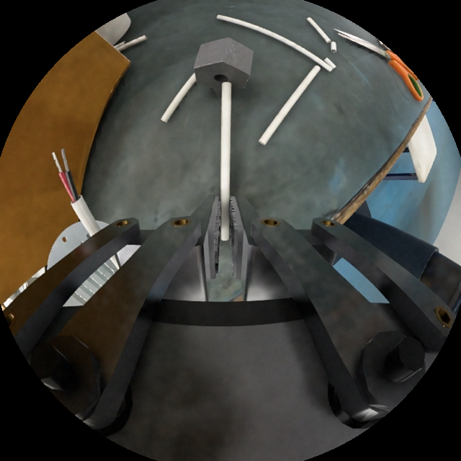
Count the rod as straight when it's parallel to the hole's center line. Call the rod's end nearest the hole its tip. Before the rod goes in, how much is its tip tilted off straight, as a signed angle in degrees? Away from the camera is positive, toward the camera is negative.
-7°
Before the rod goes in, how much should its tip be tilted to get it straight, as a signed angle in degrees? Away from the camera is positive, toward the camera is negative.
+7°
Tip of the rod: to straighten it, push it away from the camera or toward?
Away
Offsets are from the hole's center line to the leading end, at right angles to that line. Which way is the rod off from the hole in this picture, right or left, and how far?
Right, 3.9 mm
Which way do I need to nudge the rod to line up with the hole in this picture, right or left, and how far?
Left, 3.9 mm
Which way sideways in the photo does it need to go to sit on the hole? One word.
left
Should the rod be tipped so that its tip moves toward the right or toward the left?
Its tip should move toward the right.
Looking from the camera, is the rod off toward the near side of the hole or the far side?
Far side
